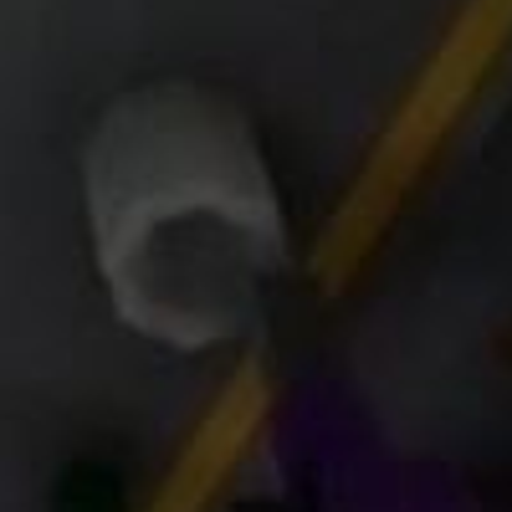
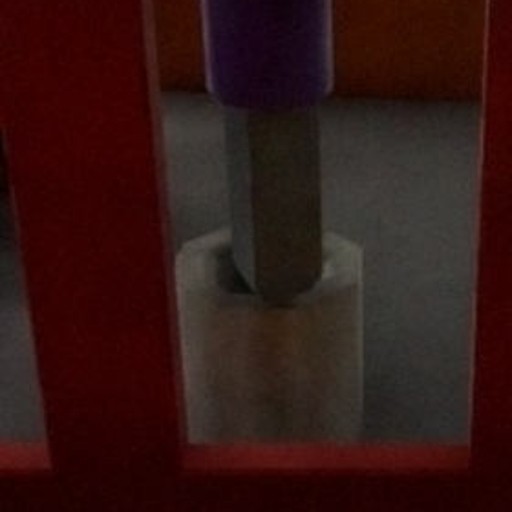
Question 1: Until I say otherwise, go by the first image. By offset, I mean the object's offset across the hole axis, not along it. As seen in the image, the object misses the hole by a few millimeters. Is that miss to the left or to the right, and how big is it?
To the right, 9 mm

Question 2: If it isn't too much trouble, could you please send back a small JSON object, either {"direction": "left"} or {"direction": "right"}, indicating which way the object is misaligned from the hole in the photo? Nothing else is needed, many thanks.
{"direction": "right"}

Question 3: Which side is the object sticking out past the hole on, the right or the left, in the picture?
right

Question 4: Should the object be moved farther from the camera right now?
No

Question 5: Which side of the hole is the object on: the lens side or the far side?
the far side

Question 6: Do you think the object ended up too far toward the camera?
No
